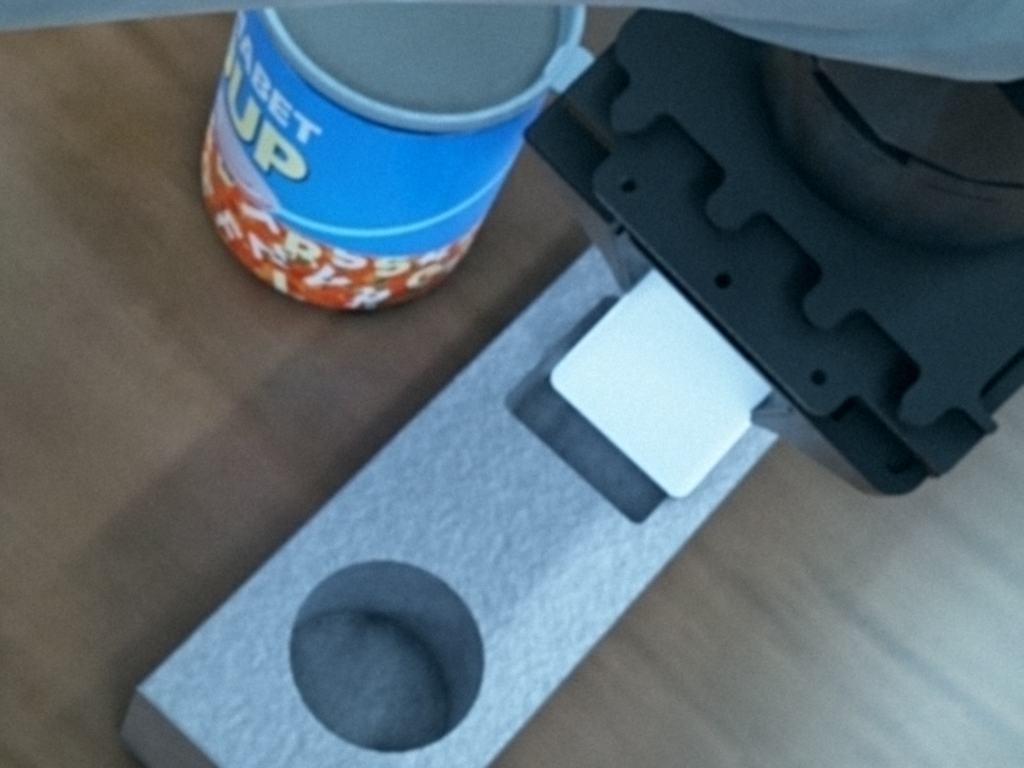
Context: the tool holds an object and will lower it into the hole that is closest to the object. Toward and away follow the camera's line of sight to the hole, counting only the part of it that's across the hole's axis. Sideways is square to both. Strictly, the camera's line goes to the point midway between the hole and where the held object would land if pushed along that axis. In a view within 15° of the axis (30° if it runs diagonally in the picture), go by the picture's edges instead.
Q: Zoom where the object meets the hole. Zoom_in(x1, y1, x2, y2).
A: zoom_in(390, 180, 900, 690)
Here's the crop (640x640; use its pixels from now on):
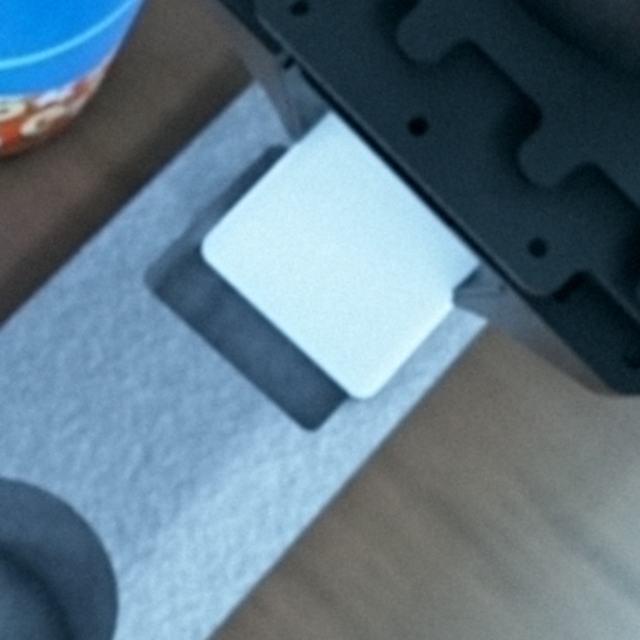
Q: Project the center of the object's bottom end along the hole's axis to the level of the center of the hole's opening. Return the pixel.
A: (339,263)
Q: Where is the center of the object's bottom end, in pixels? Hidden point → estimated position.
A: (346,255)
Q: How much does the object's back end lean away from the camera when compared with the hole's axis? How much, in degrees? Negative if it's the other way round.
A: -4
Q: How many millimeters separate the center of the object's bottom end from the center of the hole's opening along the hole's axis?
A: 3 mm
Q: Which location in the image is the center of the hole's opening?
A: (293,284)
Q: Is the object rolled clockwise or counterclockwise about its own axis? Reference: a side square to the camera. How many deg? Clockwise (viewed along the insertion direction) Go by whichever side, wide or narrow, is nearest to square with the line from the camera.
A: 1° clockwise
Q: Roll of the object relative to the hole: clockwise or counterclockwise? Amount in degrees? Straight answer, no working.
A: 0°
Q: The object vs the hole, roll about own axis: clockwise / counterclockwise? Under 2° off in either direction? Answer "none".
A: none
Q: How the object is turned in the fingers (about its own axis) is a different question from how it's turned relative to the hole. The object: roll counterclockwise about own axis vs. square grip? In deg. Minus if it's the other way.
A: 3
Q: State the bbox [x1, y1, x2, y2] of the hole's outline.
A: [136, 138, 446, 438]
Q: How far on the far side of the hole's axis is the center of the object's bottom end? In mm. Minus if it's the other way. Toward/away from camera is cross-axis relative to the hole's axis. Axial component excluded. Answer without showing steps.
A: 9
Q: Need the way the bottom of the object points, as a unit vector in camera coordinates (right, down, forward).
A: [-0.23, 0.34, 0.91]
